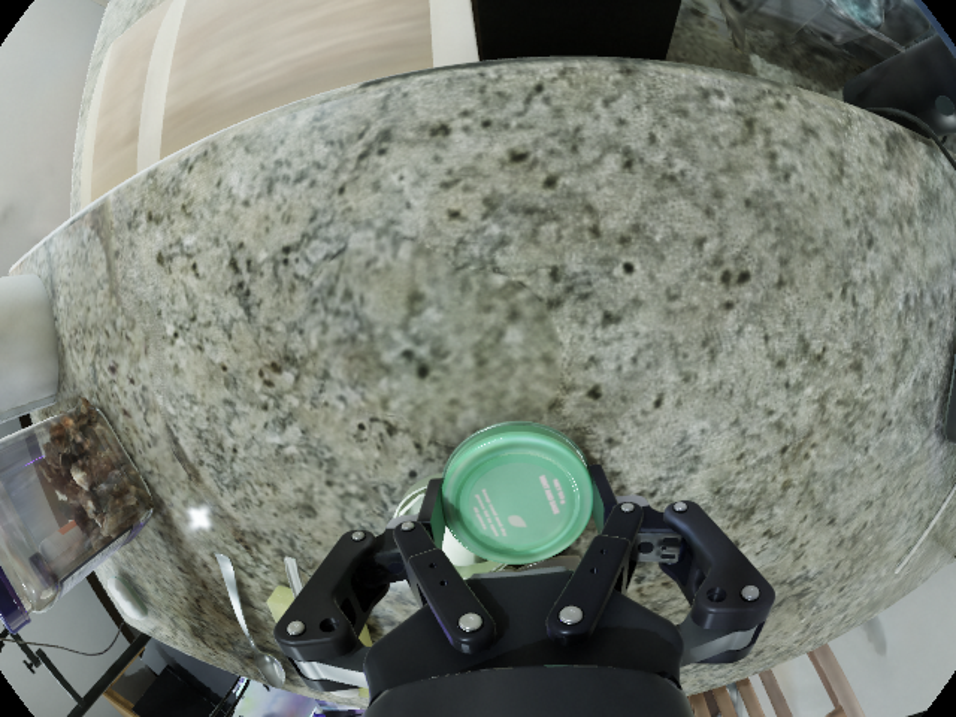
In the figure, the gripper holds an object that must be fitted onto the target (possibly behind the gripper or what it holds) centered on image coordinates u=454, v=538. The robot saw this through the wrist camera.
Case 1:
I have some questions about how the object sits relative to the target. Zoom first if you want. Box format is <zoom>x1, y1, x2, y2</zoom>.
<zoom>250, 257, 710, 717</zoom>
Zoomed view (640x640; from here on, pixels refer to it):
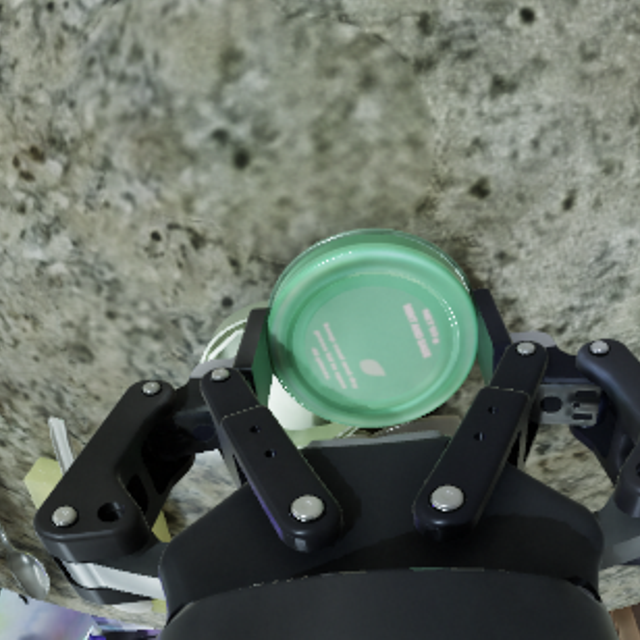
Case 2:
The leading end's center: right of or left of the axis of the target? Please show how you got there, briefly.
Leading end at (372, 326), target at (284, 391)
Gap along the axis ≈ 3.1 mm
Pushed straight on, it lands at (372, 321)
Its miss has a component of 78.8 px right
Scale that way ≈ 2.77 px/mm
Offset = 78.8 / 2.77 = 28.4 mm
=> Right
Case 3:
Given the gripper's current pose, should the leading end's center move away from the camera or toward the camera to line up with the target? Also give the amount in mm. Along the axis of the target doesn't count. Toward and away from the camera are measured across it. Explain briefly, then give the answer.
Leading end at (372, 326), target at (284, 391)
Gap along the axis ≈ 3.1 mm
Pushed straight on, it lands at (372, 321)
Its miss has a component of 78.8 px toward the camera
Scale that way ≈ 2.22 px/mm
Offset = 78.8 / 2.22 = 35.5 mm
=> 35.5 mm away
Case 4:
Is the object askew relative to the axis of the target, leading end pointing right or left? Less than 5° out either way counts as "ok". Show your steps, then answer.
Leading end at (372, 326)
10 mm back along its center line: (372, 341)
If it were straight, that would be at (372, 341)
The difference has a component of 0.3 px right
At about 3.06 px/mm, that's 0.3 / 3.06 = 0.1 mm
Its back end leans asin(0.1 / 10) = 1° that way, so its leading end points left
=> ok
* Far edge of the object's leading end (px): (359, 408)
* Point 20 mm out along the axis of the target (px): (277, 425)
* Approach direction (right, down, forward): [0.08, -0.21, 0.98]
